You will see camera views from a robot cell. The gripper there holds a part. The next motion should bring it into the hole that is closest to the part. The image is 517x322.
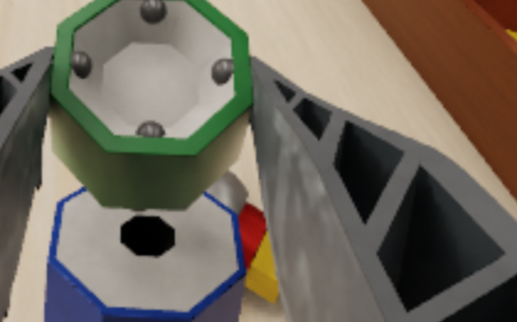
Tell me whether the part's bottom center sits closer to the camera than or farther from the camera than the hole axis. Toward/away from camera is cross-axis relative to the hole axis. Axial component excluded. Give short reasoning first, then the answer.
Bottom at (138,198), hole at (147,235)
Gap along the axis ≈ 5.8 mm
Pushed straight in, it lands at (135,222)
Its miss has a component of 11.0 px farther from the camera
Scale that way ≈ 3.89 px/mm
Offset = 11.0 / 3.89 = 2.8 mm
Final answer: Farther
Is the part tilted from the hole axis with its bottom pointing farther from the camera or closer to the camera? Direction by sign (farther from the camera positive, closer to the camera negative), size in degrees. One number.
24
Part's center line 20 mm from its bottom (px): (143,145)
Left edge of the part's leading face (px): (121,196)
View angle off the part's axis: 25°
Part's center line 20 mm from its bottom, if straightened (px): (147,108)
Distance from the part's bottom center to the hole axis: 3.8 mm
